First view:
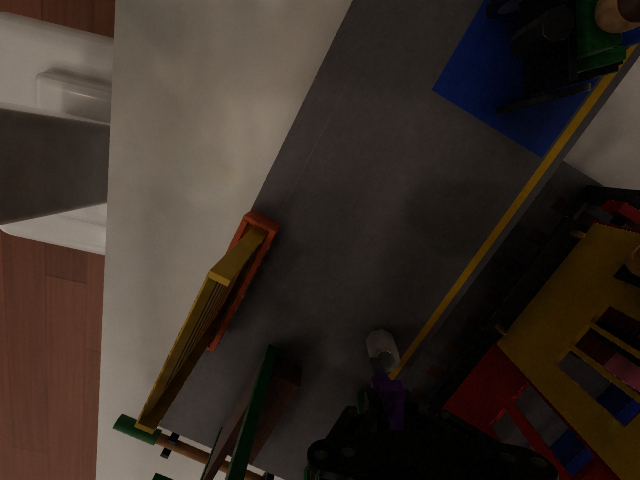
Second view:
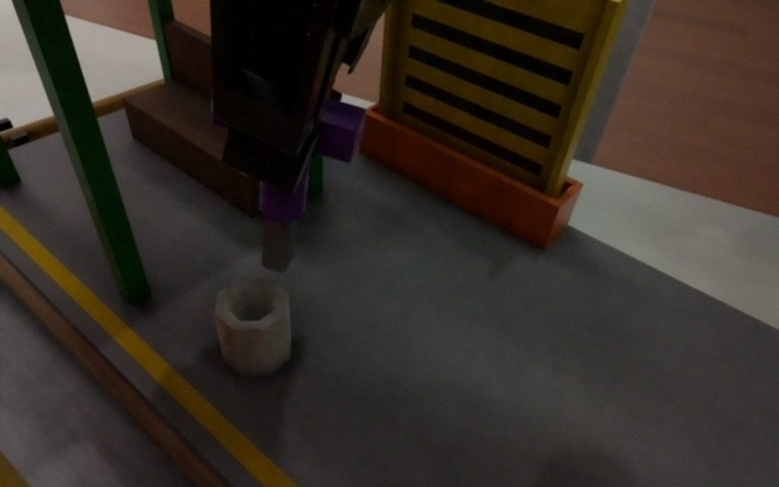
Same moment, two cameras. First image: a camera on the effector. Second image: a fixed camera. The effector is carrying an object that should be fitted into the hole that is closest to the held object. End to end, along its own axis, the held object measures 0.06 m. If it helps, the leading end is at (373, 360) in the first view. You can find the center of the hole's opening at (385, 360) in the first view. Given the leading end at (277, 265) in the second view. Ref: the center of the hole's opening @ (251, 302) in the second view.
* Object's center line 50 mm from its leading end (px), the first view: (389, 408)
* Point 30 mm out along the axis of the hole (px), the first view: (393, 389)
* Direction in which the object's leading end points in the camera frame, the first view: [0.01, -0.14, 0.99]
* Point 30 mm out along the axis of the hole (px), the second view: (242, 230)
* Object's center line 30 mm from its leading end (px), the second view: (283, 193)
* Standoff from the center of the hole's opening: 7.9 mm
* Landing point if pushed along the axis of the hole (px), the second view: (278, 282)
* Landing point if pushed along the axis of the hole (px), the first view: (372, 353)
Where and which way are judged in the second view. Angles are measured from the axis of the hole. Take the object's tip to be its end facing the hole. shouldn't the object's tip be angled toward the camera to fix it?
yes
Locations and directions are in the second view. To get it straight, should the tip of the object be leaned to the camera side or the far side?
Lean it 4° to the camera side.
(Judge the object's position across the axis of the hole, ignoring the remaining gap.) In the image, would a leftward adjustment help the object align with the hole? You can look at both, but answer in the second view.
Yes
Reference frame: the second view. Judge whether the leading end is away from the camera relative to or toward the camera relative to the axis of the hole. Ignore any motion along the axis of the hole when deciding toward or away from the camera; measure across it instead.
Away
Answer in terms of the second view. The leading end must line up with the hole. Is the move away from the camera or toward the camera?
Toward
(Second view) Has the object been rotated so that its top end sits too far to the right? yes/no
yes
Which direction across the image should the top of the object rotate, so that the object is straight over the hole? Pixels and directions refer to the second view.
Left
